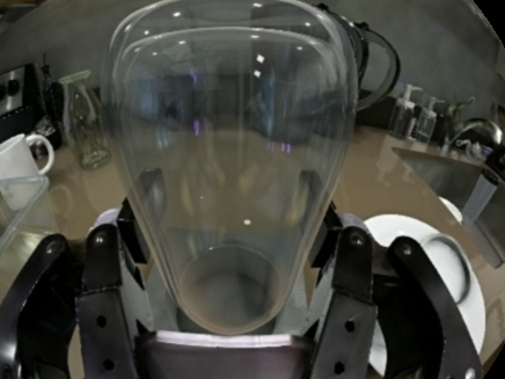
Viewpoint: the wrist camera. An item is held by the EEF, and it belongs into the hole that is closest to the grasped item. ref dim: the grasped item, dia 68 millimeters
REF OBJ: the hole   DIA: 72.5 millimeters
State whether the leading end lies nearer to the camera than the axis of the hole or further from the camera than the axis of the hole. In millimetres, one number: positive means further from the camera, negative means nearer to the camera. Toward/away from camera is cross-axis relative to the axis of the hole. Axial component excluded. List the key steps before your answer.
Leading end at (230, 285), hole at (225, 293)
Gap along the axis ≈ 2.3 mm
Pushed straight in, it lands at (230, 286)
Its miss has a component of 6.6 px further from the camera
Scale that way ≈ 1.46 px/mm
Offset = 6.6 / 1.46 = 4.5 mm
=> 4.5
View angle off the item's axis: 27°
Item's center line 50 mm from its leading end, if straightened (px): (231, 228)
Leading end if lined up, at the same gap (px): (225, 291)
